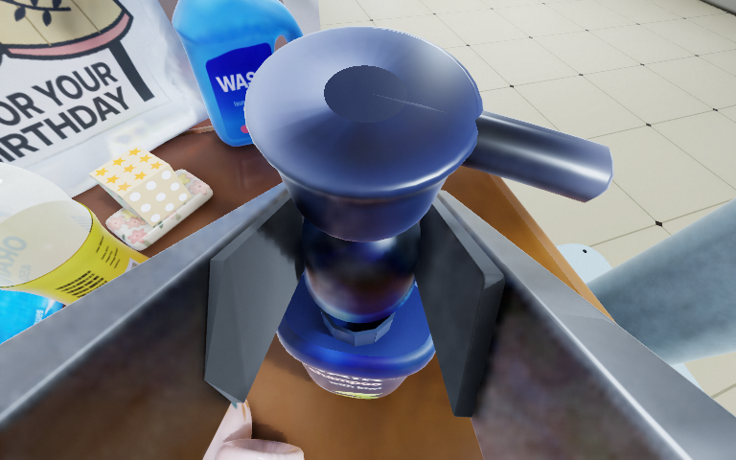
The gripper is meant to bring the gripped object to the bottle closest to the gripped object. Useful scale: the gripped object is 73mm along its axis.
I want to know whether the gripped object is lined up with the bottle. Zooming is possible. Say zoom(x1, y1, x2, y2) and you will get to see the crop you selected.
zoom(120, 0, 540, 420)
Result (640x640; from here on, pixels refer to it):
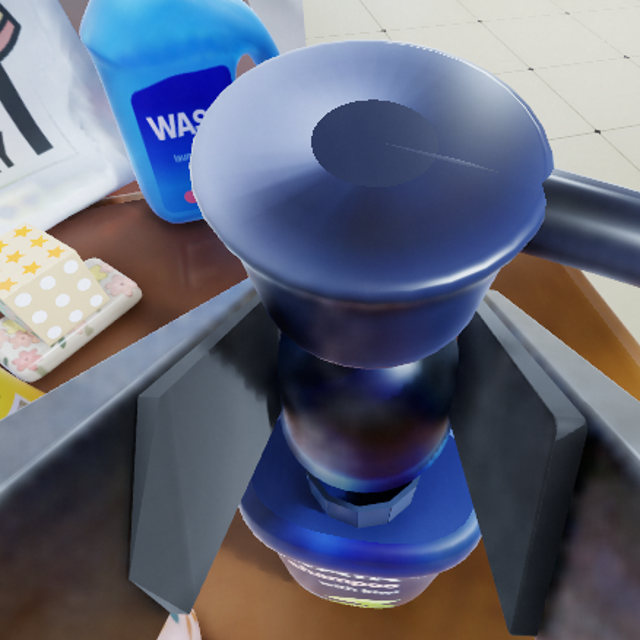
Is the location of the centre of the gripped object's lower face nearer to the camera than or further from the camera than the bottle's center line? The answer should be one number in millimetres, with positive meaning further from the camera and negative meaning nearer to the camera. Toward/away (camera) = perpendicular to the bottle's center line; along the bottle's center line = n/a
+6
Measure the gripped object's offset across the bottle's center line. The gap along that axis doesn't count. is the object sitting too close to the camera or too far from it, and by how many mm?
too far from the camera, 6 mm
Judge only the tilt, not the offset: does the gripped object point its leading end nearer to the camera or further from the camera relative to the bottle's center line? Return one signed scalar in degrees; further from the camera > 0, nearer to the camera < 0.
+7.3
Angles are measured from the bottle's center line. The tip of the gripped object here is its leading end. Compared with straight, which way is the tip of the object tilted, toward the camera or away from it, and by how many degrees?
Away from the camera, 7.3°
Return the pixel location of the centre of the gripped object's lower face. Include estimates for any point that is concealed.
(367, 403)
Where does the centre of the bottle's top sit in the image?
(365, 448)
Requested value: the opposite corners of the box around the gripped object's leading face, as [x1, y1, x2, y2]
[279, 328, 453, 492]
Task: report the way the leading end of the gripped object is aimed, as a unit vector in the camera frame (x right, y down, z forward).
[-0.03, 0.45, 0.89]
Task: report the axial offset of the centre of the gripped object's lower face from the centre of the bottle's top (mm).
14 mm
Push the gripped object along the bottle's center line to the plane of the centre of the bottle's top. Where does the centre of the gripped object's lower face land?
(366, 427)
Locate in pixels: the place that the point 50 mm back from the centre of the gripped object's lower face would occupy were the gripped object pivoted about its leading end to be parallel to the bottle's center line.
(374, 247)
